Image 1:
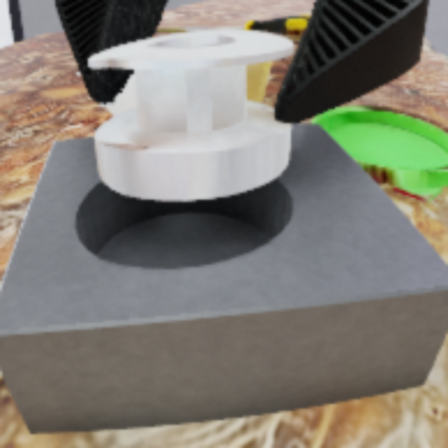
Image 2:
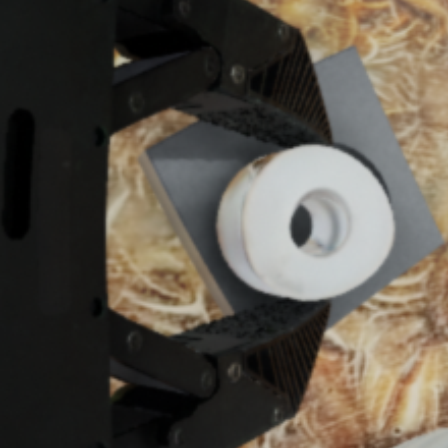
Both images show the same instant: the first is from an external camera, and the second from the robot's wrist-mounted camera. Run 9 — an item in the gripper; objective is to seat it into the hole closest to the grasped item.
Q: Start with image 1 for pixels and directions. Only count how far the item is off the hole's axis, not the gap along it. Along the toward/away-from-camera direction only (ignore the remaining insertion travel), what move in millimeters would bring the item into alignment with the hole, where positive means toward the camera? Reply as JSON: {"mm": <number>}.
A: {"mm": 19.3}
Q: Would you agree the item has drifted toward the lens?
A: No
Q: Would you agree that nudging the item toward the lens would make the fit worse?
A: No
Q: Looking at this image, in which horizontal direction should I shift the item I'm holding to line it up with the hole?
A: To the left.
